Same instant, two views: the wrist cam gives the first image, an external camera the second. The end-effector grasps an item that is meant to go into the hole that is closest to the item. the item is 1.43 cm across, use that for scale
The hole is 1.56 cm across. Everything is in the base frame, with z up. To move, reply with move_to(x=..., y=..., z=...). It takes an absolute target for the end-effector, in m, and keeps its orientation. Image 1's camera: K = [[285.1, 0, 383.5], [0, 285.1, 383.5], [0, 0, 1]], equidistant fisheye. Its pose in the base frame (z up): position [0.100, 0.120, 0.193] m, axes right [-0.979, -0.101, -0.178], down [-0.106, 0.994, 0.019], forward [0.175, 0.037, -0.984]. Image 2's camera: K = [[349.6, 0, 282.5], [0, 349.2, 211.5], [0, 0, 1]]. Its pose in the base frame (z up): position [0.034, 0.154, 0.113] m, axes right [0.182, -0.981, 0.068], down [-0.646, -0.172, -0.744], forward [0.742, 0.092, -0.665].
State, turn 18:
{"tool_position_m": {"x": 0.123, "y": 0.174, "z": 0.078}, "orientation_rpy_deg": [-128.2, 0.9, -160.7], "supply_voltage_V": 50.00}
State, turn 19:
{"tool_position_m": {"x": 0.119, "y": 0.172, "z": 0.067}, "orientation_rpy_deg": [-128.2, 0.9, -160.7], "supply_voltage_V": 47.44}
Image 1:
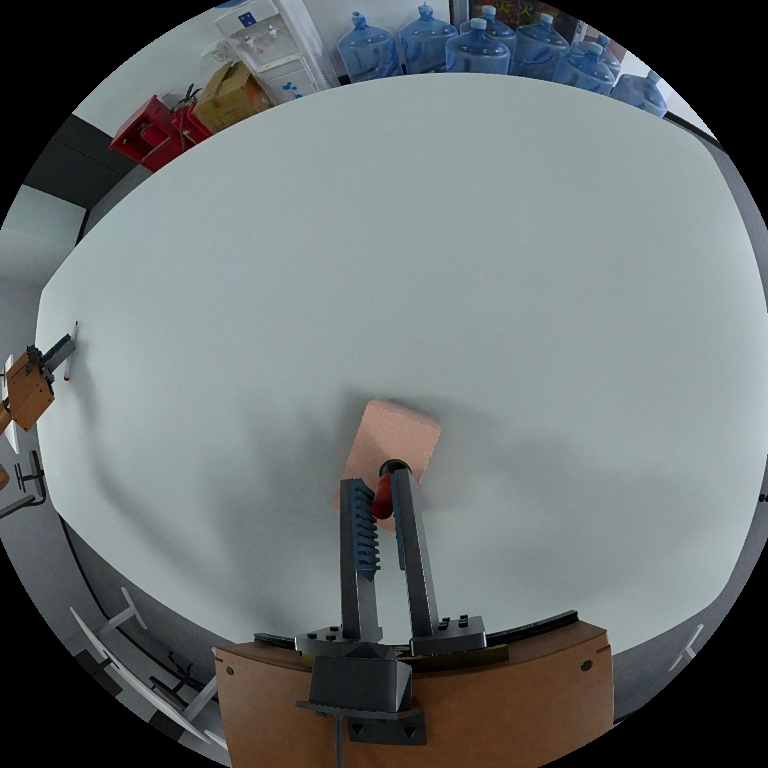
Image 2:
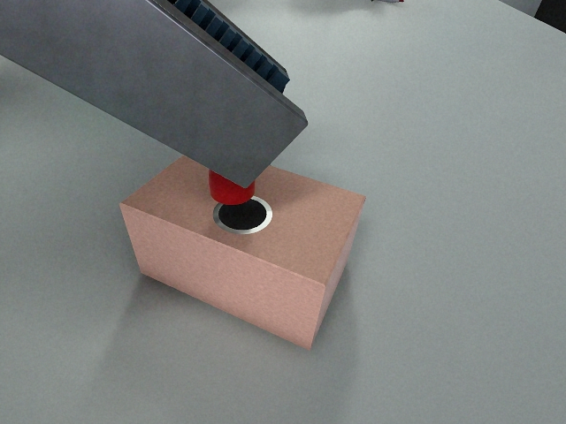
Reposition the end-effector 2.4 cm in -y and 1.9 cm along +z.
move_to(x=0.119, y=0.148, z=0.086)

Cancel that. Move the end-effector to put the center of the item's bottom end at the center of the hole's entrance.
move_to(x=0.118, y=0.169, z=0.059)

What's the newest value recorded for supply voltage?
47.44 V

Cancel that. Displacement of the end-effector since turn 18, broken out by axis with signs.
{"x": -0.004, "y": -0.002, "z": -0.011}
